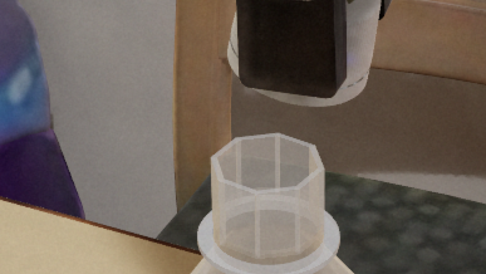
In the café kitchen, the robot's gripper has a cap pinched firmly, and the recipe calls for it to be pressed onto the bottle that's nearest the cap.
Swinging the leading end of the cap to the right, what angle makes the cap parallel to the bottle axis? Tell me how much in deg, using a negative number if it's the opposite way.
11
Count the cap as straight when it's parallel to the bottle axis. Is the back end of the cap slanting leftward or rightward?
It slants rightward.
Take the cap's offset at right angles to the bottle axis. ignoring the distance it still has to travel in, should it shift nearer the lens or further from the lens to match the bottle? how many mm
further from the lens, 2 mm
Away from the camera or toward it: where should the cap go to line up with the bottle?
Away from it
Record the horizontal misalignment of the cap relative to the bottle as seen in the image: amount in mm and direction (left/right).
7 mm right
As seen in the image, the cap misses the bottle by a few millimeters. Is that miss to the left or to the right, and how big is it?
To the right, 7 mm
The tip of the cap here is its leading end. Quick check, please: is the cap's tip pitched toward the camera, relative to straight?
No
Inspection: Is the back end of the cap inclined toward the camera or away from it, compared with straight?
The back end is inclined 3° toward the camera.
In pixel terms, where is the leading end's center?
(297, 65)
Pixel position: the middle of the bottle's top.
(267, 163)
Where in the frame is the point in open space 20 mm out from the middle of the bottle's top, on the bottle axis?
(266, 86)
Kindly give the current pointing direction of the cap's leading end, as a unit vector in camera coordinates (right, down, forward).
[-0.13, 0.81, 0.58]
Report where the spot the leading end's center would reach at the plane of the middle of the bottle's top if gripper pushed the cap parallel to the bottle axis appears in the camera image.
(297, 167)
